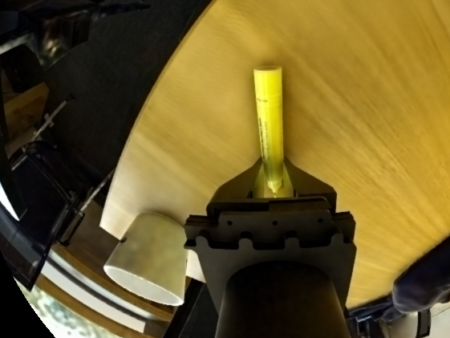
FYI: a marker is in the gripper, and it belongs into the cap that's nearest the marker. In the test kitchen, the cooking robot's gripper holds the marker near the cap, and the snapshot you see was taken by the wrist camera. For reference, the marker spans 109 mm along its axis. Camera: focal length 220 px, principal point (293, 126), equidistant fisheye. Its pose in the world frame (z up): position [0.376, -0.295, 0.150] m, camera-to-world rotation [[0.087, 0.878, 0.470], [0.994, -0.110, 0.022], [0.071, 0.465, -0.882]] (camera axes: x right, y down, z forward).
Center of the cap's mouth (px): (282, 192)
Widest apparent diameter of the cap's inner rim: 14 px
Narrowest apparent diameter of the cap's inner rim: 10 px
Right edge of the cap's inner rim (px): (289, 191)
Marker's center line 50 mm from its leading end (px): (271, 144)
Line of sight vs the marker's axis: 46°
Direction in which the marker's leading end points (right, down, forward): [0.01, 0.89, 0.45]
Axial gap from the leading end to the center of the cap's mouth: 0.7 mm
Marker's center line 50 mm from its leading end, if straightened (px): (271, 145)
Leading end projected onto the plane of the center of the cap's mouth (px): (275, 192)

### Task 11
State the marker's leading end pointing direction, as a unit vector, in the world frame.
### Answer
[1.00, -0.08, 0.01]

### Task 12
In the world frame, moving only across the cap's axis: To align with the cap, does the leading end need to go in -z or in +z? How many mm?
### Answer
-z, 0.1 mm

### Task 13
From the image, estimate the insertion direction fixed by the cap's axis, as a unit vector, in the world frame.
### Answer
[1.00, -0.07, 0.00]

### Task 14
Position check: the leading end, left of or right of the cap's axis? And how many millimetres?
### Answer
Left, 6.4 mm

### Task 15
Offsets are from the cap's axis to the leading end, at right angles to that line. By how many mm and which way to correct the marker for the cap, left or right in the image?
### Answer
6.4 mm right

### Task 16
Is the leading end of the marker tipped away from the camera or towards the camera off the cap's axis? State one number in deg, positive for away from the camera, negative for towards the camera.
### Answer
-1
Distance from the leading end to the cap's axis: 6.4 mm
